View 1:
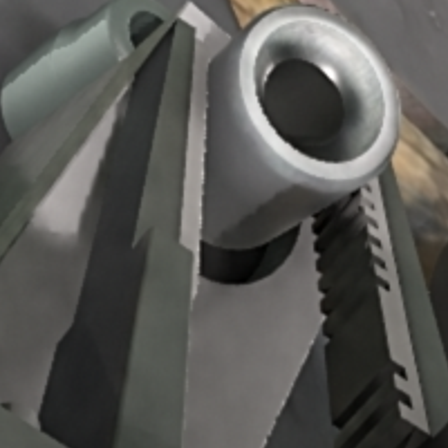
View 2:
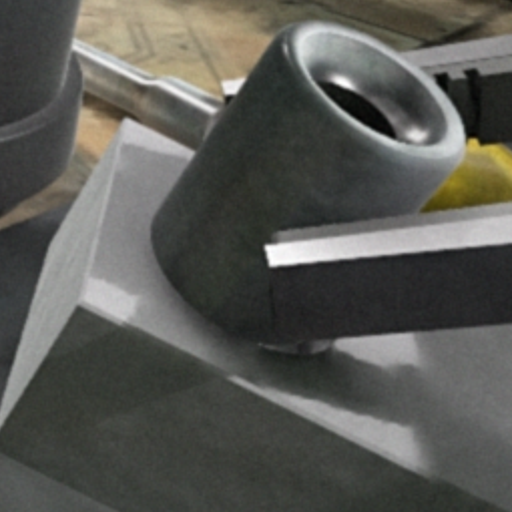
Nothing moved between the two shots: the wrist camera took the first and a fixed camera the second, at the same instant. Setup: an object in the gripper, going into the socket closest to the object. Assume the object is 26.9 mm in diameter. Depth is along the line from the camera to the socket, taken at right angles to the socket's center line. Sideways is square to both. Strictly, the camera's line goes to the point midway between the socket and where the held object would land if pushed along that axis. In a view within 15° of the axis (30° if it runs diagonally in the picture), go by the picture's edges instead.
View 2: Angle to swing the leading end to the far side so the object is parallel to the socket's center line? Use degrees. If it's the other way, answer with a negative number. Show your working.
If it were straight, the object would be seen about 57° from end-on
It's seen about 54° from end-on
Its back end leans 57 - 54 = 3° to the near side, so its leading end points to the far side
Final answer: -3
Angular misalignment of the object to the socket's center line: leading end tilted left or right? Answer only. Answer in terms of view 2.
left
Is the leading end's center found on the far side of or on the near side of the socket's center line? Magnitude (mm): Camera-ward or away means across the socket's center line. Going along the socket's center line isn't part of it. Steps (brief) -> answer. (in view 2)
View 2: leading end at [236, 266], socket at [251, 272]
View 1: leading end at [226, 162], socket at [225, 188]
Let g be the gap along the axis, d the offset away from view 2's camera, and s the offset to the right in view 2
s ≈ -2.1 mm
In view 2 it looks -0.5 mm out along the axis: 0.84 g + 0.54 d = -0.5
In view 1 it looks -3.4 mm across the axis (down is positive): 0.99 d + 0.12 s = -3.4
Solving: g = 1.4 mm, d = -3.2 mm
Final answer: 3.2 mm to the near side
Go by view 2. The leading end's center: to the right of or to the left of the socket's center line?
left
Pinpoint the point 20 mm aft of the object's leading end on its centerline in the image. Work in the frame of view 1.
[276, 122]
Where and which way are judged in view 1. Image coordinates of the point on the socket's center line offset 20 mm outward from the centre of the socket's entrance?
[282, 155]
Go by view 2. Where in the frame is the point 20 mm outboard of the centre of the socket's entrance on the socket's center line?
[324, 170]
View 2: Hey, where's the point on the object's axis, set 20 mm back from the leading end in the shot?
[311, 167]
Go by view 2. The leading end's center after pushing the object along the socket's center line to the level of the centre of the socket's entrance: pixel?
[231, 272]
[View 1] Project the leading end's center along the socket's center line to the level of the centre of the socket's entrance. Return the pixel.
[222, 164]
